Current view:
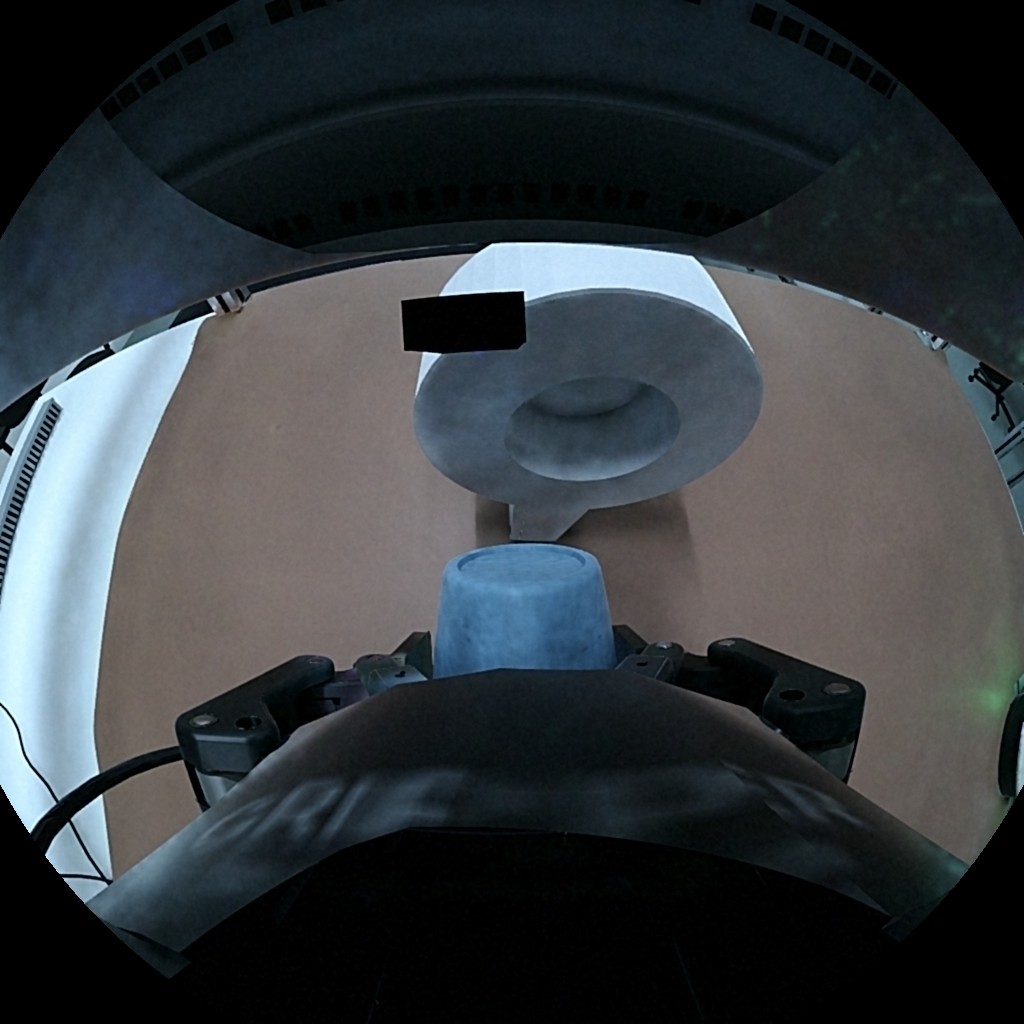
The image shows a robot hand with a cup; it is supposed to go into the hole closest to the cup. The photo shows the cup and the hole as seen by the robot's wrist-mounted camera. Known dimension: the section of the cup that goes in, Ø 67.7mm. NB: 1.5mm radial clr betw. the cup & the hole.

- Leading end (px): (521, 560)
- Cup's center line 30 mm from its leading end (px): (524, 639)
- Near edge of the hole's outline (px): (596, 376)
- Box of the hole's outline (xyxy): [504, 376, 680, 480]
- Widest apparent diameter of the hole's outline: 178 px
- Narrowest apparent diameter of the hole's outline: 102 px
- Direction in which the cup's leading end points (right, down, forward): [-0.04, -0.99, -0.16]
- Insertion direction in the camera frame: [-0.01, -0.91, 0.41]
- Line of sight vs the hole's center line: 56°
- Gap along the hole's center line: 49 mm
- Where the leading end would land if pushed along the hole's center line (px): (518, 439)
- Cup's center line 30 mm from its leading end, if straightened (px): (523, 649)
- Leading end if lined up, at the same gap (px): (608, 557)
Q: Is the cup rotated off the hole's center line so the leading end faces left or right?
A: Right
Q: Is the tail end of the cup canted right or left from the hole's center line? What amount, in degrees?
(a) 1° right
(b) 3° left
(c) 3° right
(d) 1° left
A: b
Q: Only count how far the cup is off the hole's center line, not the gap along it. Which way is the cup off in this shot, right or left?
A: It's off to the left.
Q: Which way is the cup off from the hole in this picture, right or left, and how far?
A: Left, 30 mm
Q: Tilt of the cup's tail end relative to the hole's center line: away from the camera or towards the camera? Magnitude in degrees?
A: Away, 34°
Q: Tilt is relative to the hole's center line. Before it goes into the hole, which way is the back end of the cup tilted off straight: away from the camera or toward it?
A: The back end is tilted 34° away from the camera.
